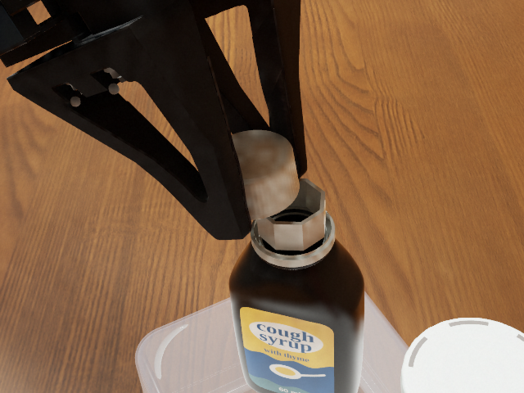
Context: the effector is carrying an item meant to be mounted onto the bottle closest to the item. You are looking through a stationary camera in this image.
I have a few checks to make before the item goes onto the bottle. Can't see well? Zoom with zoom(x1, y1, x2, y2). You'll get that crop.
zoom(150, 80, 380, 310)
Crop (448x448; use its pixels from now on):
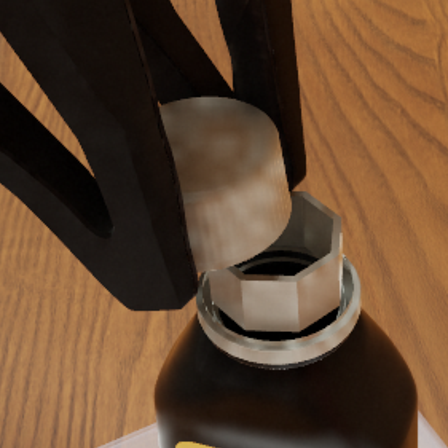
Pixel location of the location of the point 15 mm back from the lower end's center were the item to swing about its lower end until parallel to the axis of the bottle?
(198, 149)
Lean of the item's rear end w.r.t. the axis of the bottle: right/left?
left
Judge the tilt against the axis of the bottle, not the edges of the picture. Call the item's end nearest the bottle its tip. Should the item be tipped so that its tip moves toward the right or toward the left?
Its tip should move toward the left.
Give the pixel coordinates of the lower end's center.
(205, 216)
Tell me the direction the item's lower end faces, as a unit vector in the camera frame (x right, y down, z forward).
[0.15, 0.77, 0.62]
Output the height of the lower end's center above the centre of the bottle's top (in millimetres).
3.9 mm
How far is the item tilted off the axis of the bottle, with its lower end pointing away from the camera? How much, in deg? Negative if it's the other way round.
-4
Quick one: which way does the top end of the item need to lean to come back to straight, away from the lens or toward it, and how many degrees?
Toward the lens, 4°
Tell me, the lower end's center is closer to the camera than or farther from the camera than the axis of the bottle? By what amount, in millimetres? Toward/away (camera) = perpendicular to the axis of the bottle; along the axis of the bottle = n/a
farther, 2.0 mm
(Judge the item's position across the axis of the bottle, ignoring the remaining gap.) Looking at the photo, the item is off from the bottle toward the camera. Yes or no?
No
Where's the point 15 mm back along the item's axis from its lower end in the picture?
(191, 146)
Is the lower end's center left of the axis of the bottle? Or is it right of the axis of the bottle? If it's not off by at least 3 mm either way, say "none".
left
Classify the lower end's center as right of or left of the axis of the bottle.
left
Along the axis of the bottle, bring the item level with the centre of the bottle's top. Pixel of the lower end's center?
(207, 232)
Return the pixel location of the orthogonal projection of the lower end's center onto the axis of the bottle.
(273, 218)
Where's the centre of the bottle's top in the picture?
(274, 234)
